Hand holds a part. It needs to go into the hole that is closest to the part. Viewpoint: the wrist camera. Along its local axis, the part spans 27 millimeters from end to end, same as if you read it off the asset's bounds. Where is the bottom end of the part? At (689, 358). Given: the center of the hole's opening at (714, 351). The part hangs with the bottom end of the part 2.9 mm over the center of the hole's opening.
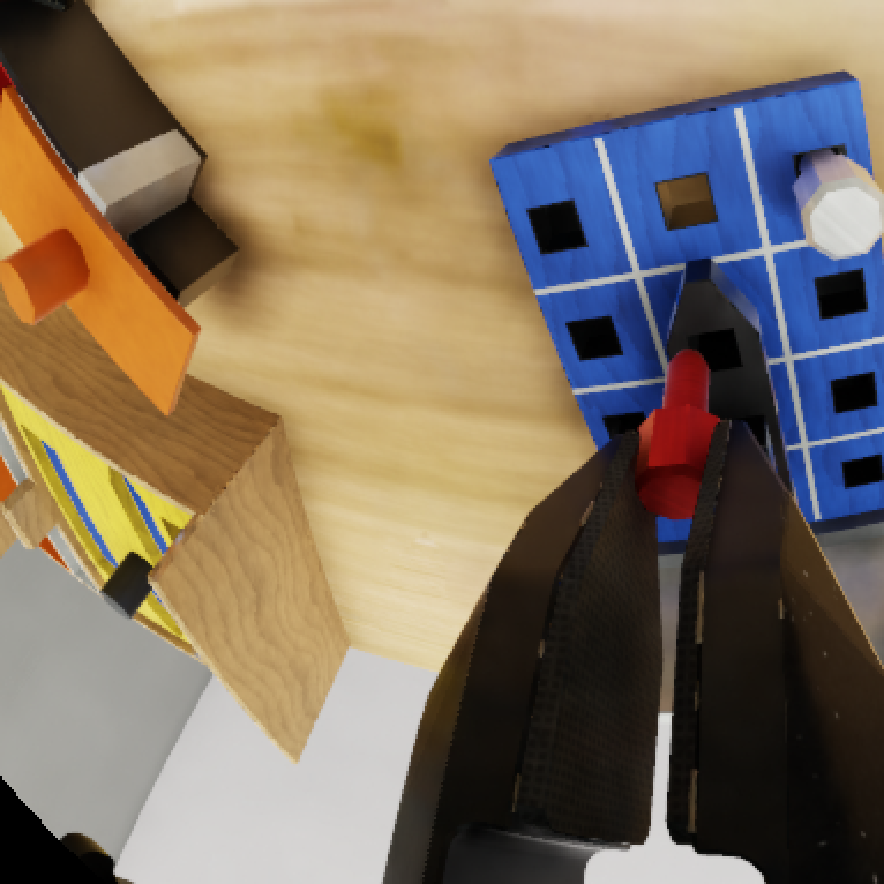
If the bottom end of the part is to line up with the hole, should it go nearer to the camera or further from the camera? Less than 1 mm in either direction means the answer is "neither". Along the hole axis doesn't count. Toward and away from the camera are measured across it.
neither

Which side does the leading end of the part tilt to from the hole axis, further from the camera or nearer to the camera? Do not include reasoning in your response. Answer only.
Nearer

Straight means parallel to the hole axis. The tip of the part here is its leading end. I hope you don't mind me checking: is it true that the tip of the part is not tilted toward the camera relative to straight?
No
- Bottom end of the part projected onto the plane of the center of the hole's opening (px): (690, 347)

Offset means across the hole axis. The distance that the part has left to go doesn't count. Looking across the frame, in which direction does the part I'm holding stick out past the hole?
To the left.

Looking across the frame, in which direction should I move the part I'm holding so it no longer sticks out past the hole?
To the right.
